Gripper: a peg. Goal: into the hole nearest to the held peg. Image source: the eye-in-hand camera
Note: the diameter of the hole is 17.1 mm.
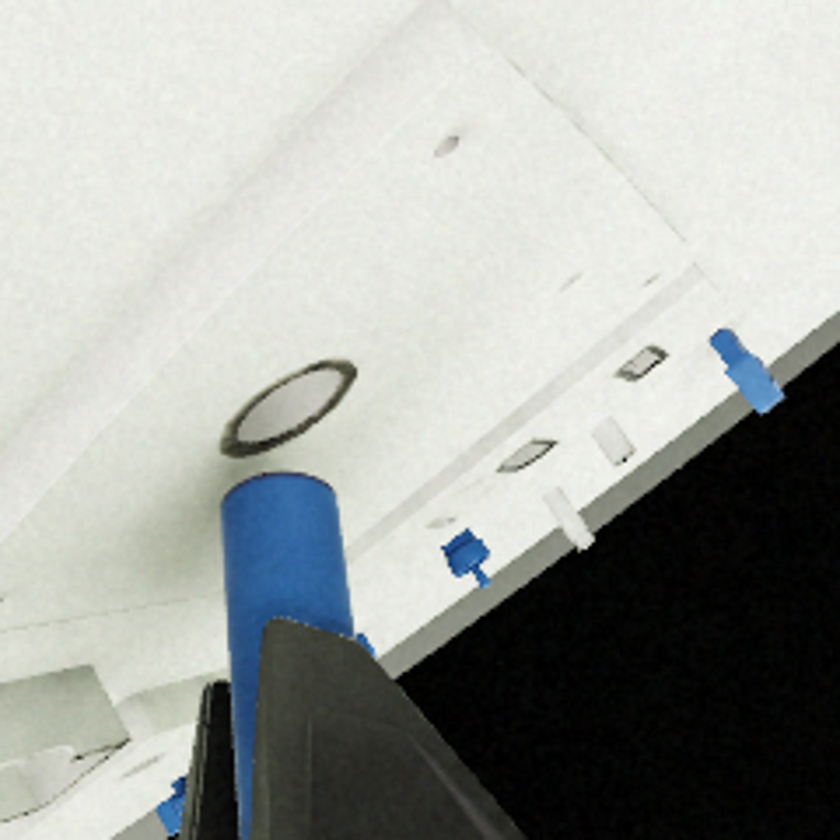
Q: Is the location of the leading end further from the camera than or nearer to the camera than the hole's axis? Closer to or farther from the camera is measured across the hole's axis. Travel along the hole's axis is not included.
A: nearer
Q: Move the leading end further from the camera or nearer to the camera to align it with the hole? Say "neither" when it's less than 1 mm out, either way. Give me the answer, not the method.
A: further
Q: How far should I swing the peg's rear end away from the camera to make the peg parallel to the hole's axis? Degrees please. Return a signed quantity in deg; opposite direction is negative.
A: 20
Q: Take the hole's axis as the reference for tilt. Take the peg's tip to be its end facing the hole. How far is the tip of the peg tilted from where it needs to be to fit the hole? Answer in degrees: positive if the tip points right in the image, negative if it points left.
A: +21°
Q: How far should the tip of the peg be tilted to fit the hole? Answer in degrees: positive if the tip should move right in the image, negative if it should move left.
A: -21°
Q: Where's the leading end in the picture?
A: [278, 503]
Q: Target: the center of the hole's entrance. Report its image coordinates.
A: [291, 408]
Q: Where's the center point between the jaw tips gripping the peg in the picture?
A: [286, 661]
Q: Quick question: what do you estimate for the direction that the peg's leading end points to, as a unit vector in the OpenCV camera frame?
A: [-0.08, -0.86, 0.50]
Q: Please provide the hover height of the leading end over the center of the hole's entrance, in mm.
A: 12.2 mm
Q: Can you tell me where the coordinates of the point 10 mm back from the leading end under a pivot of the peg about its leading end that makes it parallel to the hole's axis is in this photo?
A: [317, 565]
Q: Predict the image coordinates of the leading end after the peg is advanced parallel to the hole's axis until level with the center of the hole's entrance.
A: [233, 431]
